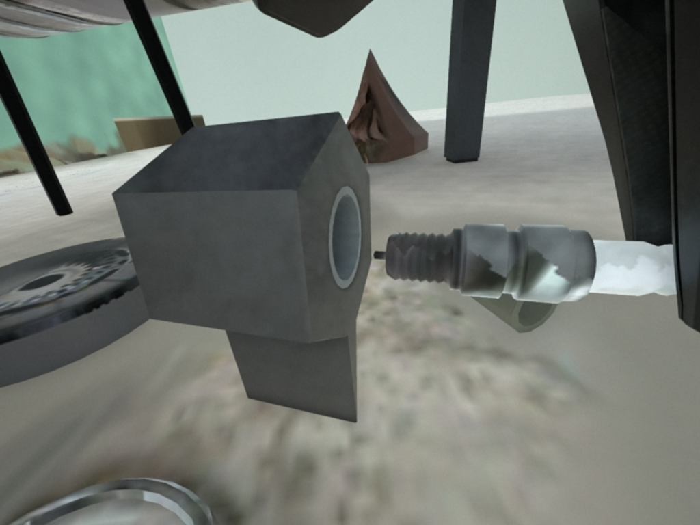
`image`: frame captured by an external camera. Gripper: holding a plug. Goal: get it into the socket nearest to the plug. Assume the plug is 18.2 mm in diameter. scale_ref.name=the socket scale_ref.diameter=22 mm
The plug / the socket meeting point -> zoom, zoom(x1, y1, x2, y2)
zoom(240, 100, 640, 500)
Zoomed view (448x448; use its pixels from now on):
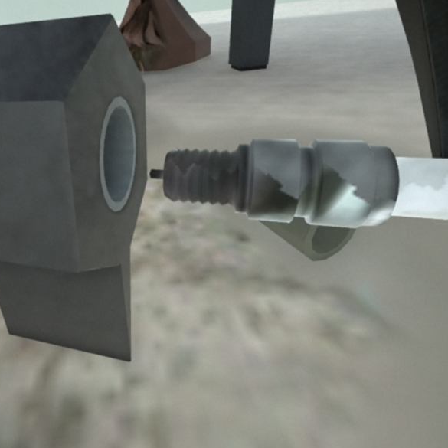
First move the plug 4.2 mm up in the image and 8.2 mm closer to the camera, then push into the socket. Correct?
Yes. It's already straight, so go ahead.
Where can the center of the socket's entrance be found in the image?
(120,155)
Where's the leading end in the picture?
(149,173)
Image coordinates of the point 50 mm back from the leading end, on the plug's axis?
(386,186)
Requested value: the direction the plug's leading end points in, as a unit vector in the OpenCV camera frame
[-0.95, -0.06, 0.30]
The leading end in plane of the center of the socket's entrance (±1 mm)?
No
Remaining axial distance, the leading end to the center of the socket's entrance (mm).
5.1 mm
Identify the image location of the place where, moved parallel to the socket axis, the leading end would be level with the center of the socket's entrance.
(129,172)
